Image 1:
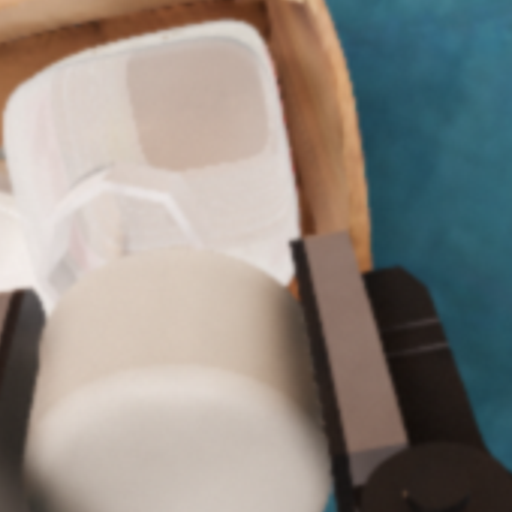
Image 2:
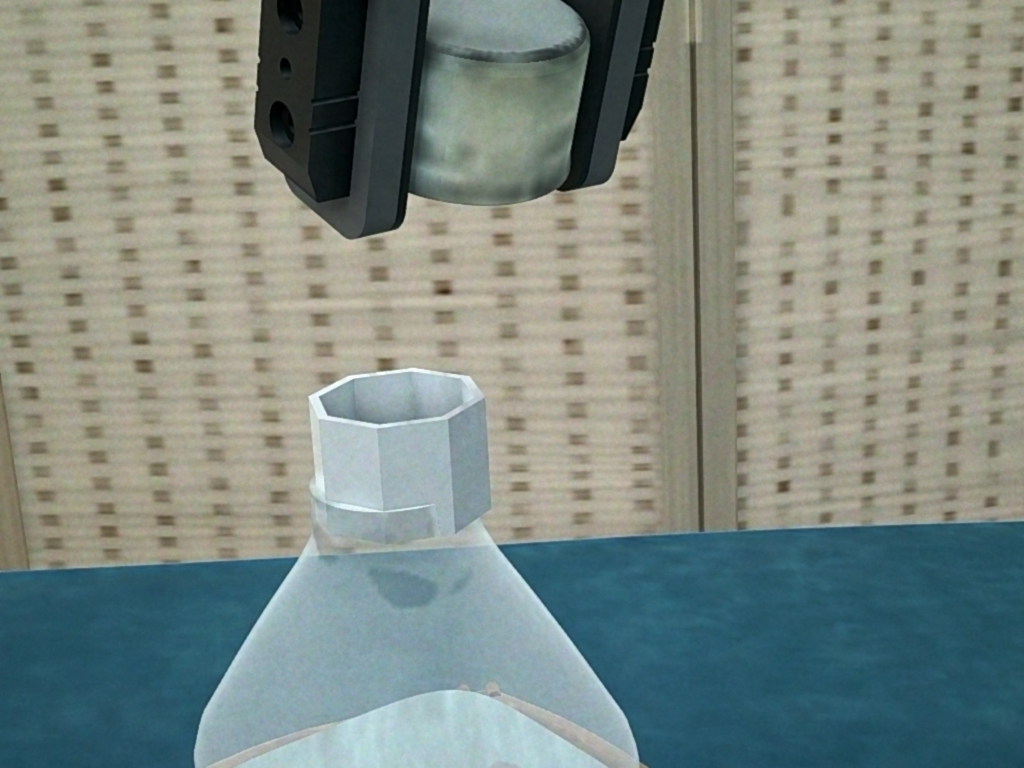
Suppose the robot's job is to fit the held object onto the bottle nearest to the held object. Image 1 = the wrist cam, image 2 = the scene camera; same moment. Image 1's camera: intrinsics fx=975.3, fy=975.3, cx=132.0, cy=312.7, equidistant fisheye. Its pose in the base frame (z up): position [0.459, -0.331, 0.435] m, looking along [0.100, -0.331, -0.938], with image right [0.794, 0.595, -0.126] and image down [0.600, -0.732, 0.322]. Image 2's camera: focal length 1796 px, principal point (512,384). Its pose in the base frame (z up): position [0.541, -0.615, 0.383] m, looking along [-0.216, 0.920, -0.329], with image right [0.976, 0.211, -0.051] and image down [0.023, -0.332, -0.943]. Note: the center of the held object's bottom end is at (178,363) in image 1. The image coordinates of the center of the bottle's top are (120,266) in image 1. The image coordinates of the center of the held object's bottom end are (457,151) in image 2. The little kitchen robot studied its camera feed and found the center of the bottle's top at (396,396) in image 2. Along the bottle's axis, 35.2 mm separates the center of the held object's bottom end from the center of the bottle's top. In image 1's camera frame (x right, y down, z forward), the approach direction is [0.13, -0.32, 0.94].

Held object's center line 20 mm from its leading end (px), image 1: (176,490)
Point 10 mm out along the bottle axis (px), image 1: (110,286)
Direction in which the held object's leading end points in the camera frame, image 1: [0.04, -0.60, 0.80]
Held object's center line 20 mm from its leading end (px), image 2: (477,20)
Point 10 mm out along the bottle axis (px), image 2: (391,331)
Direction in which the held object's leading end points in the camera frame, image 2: [-0.15, 0.82, 0.55]
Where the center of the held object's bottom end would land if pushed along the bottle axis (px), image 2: (472,384)
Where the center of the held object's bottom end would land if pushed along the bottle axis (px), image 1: (197,276)
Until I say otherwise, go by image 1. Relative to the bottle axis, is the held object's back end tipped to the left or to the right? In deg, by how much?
Right, 10 deg
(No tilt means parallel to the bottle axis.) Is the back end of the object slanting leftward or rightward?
It slants rightward.
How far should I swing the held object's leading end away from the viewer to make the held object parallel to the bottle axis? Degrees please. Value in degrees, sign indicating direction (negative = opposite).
+16
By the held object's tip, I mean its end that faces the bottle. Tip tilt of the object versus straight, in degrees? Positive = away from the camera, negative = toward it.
-16°
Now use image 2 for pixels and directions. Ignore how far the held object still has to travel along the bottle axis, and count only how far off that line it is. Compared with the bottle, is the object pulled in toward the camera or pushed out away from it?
Pushed out
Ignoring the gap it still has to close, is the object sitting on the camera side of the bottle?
No
